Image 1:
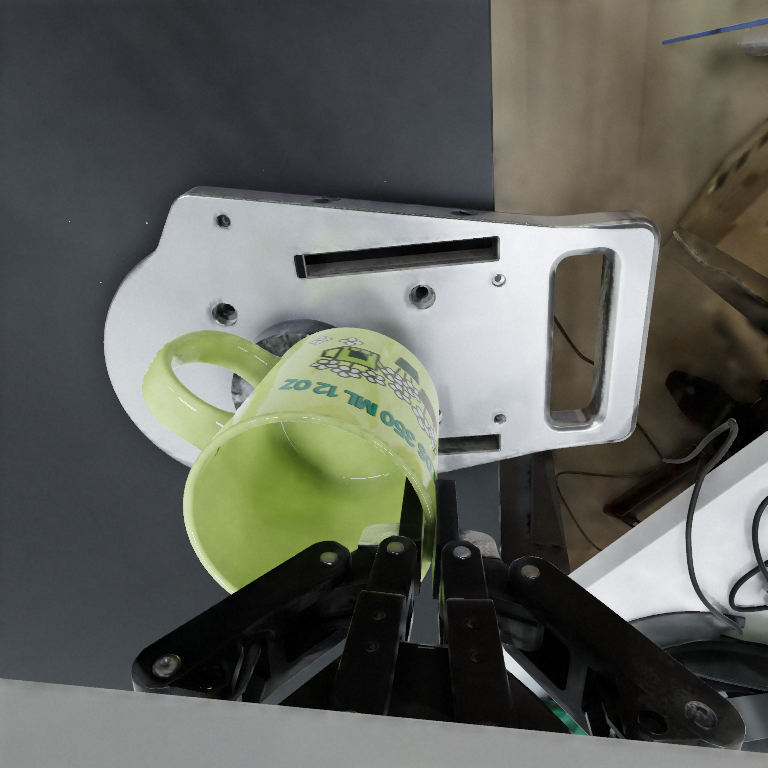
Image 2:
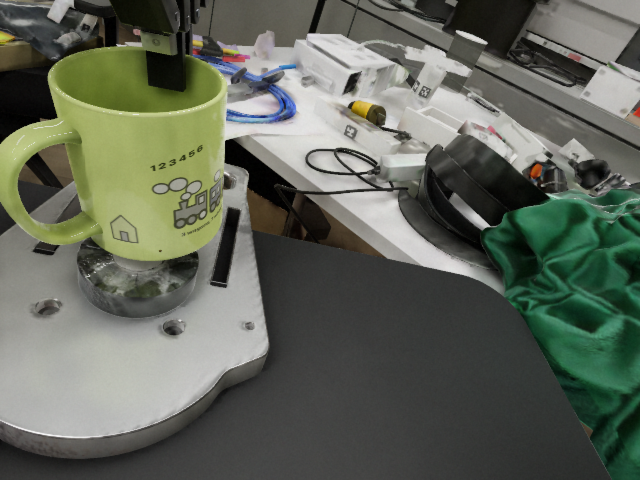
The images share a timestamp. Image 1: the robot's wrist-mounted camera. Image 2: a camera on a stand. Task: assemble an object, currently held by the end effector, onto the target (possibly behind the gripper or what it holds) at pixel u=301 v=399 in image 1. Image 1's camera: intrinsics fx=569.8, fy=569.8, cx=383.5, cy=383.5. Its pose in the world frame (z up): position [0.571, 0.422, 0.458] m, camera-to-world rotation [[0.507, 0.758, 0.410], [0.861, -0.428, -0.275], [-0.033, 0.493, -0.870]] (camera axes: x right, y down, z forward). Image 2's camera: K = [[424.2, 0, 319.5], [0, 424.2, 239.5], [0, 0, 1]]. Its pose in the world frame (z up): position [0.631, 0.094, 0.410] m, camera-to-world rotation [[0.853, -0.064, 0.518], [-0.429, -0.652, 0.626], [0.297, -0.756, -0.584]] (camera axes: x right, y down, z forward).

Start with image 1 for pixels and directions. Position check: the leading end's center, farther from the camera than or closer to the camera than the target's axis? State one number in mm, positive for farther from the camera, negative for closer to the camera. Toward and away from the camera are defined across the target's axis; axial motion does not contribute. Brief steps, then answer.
Image 1: leading end at (352, 409), target at (301, 399)
Image 2: leading end at (157, 217), target at (142, 254)
Let g be the gap along the axis, d the offset away from image 1's camera, and s the offset to the right in image 1
s ≈ 25.8 mm
In image 1 it looks -2.4 mm out along the axis: 0.54 g + 0.84 d - 0.07 s = -2.4
In image 2 it looks 25.1 mm out along the axis: 0.74 g - 0.37 d + 0.57 s = 25.1
Solving: g = 10.4 mm, d = -7.4 mm
=> -7.4
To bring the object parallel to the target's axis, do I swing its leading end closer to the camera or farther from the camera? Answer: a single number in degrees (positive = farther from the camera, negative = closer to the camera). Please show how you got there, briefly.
Leading end at (352, 409)
50 mm back along its center line: (332, 461)
If it were straight, that would be at (342, 473)
The difference has a component of 9.6 px closer to the camera
At about 1.95 px/mm, that's 9.6 / 1.95 = 4.9 mm
Its rear end leans asin(4.9 / 50) = 6° that way, so its leading end points farther from the camera
=> -6
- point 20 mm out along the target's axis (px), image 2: (143, 230)
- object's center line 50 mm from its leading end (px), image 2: (150, 152)
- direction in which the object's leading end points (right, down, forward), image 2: [-0.17, 0.74, 0.65]
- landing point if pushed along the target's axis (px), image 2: (156, 229)
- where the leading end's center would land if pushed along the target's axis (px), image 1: (354, 398)
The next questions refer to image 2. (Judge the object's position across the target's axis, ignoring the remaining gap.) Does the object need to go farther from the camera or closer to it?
Closer to the camera, by 25.8 mm.
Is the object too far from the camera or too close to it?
Too far from the camera, by 25.8 mm.
